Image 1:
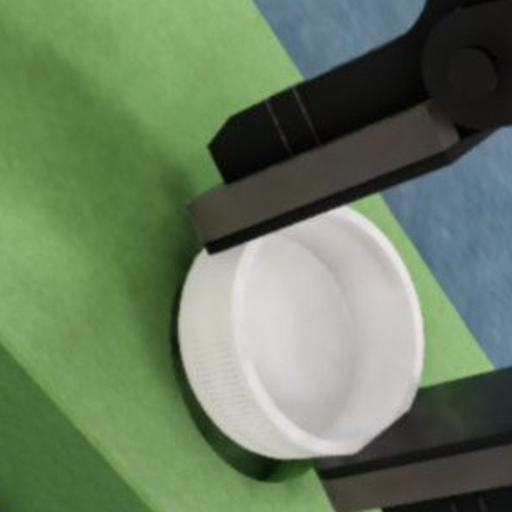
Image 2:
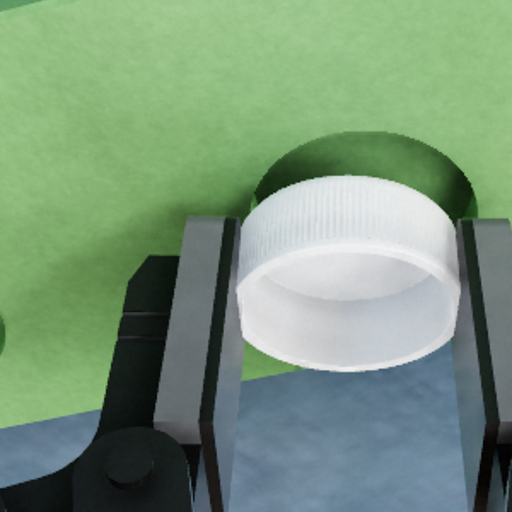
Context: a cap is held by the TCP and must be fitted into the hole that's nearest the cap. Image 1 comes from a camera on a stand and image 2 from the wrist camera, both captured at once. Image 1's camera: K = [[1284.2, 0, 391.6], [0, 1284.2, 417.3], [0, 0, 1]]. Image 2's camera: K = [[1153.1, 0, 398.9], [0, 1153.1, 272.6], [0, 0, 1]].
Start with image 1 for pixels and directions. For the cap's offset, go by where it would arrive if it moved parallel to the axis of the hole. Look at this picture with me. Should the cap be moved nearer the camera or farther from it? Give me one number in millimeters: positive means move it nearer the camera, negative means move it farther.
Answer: -0.9 mm

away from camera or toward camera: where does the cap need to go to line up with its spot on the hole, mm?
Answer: away from camera, 0.9 mm

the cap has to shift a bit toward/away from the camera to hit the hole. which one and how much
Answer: away, 0.9 mm

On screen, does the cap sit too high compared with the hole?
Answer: Yes

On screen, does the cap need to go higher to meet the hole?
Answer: No

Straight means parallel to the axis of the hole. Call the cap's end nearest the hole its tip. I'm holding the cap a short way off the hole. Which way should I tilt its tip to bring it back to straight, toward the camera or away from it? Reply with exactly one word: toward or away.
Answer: toward

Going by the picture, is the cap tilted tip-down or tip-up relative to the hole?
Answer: tip-up
